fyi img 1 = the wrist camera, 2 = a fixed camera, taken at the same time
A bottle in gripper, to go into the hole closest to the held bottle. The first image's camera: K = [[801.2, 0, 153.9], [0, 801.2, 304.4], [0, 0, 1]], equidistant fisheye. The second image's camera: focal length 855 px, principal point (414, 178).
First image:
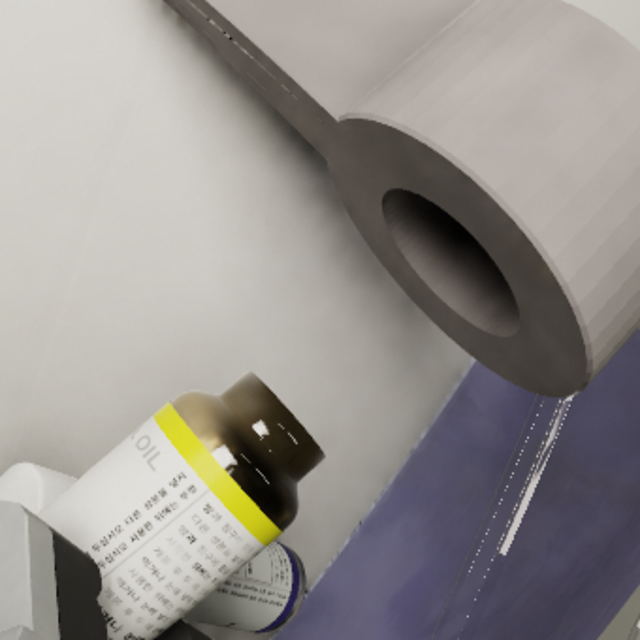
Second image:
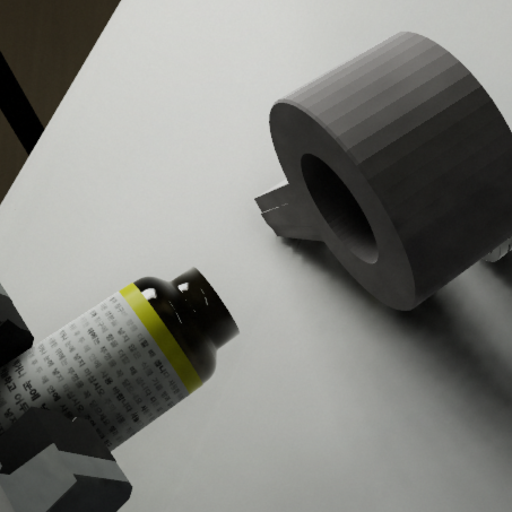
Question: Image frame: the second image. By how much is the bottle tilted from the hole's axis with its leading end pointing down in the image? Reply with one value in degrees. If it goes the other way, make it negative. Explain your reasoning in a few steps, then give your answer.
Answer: Leading end at (216, 300)
30 mm back along its center line: (76, 396)
If it were straight, that would be at (74, 394)
The difference has a component of 3.0 px down in the image
At about 5.49 px/mm, that's 3.0 / 5.49 = 0.5 mm
Its back end leans asin(0.5 / 30) = 1° that way, so its leading end points up in the image
Answer: -1
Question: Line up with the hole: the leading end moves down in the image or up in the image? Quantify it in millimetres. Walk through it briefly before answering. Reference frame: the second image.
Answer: Leading end at (216, 300), hole at (338, 209)
Gap along the axis ≈ 30.8 mm
Pushed straight in, it lands at (343, 216)
Its miss has a component of 8.9 px down in the image
Scale that way ≈ 4.8 px/mm
Offset = 8.9 / 4.8 = 1.9 mm
Answer: up, 1.9 mm
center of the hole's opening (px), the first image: (448, 264)
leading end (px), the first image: (287, 413)
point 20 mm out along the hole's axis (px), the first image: (347, 359)
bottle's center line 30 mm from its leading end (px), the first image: (120, 555)
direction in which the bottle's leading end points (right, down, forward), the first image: [0.76, -0.65, 0.03]
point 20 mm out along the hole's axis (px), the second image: (257, 262)
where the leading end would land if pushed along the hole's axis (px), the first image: (445, 267)
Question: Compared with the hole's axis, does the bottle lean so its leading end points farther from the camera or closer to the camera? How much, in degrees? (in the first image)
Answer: closer, 1 degree
